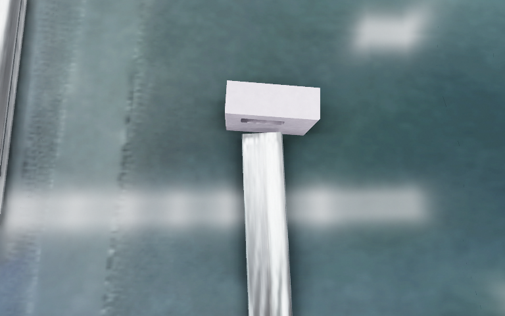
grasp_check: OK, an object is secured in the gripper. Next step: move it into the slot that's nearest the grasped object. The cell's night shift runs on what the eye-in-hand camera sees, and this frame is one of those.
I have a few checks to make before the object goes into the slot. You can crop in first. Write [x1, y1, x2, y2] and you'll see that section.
[180, 90, 390, 300]
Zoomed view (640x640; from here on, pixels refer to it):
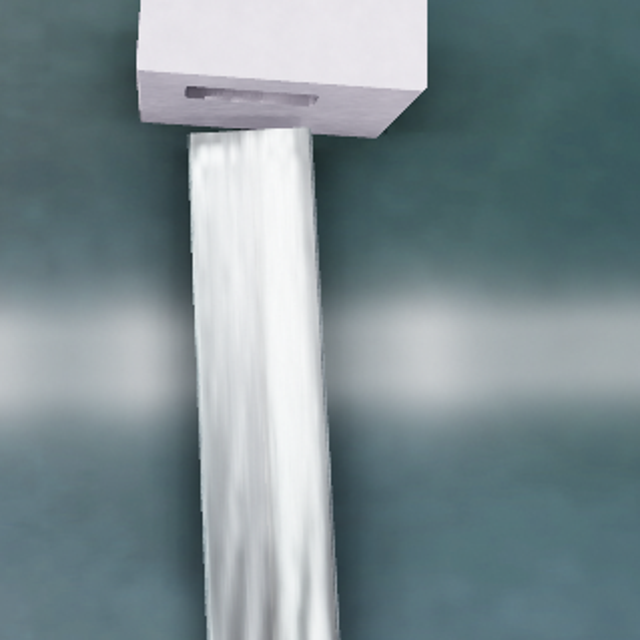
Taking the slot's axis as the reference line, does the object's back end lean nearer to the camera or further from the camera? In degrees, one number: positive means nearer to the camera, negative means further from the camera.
-4
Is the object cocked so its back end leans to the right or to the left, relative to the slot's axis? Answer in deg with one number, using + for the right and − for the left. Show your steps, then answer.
Leading end at [249, 133]
50 mm back along its center line: [260, 364]
If it were straight, that would be at [239, 364]
The difference has a component of 21.4 px to the right
At about 4.74 px/mm, that's 21.4 / 4.74 = 4.5 mm
Its back end leans asin(4.5 / 50) = 5° that way, so its leading end points to the left
=> 5
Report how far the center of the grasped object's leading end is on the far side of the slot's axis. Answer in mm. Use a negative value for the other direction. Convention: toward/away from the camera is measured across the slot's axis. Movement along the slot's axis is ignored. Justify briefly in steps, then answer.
Leading end at [249, 133], slot at [251, 96]
Gap along the axis ≈ 5.8 mm
Pushed straight in, it lands at [250, 108]
Its miss has a component of 11.5 px further from the camera
Scale that way ≈ 1.43 px/mm
Offset = 11.5 / 1.43 = 8.0 mm
=> 8.0
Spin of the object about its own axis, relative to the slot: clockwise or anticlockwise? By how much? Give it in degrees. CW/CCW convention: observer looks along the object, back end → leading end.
Anticlockwise, 8°
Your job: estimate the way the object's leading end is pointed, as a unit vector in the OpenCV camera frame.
[-0.04, -0.99, 0.11]
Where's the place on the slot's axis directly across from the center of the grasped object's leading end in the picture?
[249, 123]
